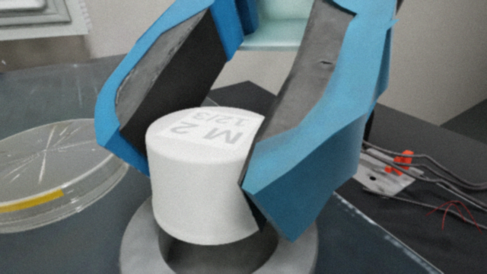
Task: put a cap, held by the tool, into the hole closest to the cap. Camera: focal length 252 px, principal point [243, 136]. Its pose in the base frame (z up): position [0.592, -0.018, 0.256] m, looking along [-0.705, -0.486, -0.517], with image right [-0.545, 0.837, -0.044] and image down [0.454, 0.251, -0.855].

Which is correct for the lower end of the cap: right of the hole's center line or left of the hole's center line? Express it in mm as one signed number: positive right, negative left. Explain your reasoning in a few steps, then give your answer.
Leading end at [215, 196], hole at [220, 223]
Gap along the axis ≈ 10.1 mm
Pushed straight in, it lands at [217, 216]
Its miss has a component of 1.5 px left
Scale that way ≈ 2.75 px/mm
Offset = 1.5 / 2.75 = 0.5 mm
Answer: -0.5

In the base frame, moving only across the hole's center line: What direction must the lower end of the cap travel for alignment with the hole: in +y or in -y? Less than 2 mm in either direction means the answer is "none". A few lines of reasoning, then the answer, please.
Move right ≈ 0.6 mm, along [-0.69, 0.72, 0.00]
Move away from the camera ≈ -3.1 mm, along [-0.72, -0.69, 0.00]
y: 0.6 × 0.72 + -3.1 × -0.69 = 2.6 mm
Answer: +y

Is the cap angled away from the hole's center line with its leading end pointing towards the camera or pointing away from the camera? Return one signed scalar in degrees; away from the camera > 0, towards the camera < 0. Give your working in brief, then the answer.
If it were straight, the cap would be seen about 46° from end-on
It's seen about 51° from end-on
Its rear end leans 51 - 46 = 5° away from the camera, so its leading end points towards the camera
Answer: -5

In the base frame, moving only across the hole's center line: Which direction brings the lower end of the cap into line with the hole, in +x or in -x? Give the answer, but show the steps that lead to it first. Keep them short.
Move right ≈ 0.6 mm, along [-0.69, 0.72, 0.00]
Move away from the camera ≈ -3.1 mm, along [-0.72, -0.69, 0.00]
x: 0.6 × -0.69 + -3.1 × -0.72 = 1.8 mm
Answer: +x

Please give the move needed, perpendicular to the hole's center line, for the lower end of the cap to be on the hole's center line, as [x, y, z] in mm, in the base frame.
[1.9, 2.6, 0.0]

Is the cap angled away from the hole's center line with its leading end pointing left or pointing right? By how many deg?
left, 5°

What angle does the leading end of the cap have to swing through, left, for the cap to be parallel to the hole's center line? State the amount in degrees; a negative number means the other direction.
-5

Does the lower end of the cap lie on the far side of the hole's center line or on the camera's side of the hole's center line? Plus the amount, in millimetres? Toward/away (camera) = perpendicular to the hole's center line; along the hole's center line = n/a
far side, 3.1 mm

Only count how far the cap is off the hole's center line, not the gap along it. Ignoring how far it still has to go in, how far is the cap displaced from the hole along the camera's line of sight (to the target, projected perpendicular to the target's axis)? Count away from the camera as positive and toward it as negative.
+3.1 mm

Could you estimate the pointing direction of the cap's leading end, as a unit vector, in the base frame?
[0.12, -0.01, -0.99]

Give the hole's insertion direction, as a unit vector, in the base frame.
[0.00, 0.00, -1.00]

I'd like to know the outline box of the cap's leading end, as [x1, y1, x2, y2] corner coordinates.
[153, 165, 274, 244]

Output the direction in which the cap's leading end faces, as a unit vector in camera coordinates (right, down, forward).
[-0.03, 0.90, 0.43]
